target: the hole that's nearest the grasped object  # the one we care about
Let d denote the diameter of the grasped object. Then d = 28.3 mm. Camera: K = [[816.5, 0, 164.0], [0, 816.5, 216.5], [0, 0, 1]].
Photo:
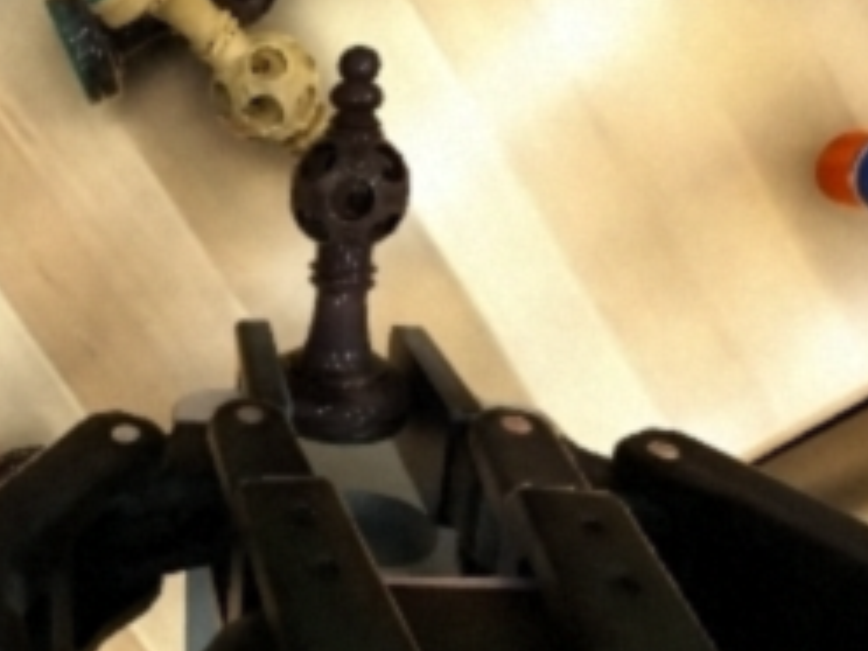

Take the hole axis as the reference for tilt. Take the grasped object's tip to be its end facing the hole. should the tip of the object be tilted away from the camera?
no
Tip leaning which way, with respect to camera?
Away from the camera.
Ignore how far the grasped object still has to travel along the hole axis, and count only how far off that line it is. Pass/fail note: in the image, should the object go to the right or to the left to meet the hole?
To the right
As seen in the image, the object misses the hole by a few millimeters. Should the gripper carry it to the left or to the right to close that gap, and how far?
To the right, 6.8 mm
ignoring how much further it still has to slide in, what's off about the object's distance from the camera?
it's too close
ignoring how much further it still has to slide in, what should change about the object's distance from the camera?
make it farther
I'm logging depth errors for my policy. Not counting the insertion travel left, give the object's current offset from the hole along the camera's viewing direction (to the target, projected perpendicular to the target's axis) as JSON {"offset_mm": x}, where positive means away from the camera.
{"offset_mm": -6.6}
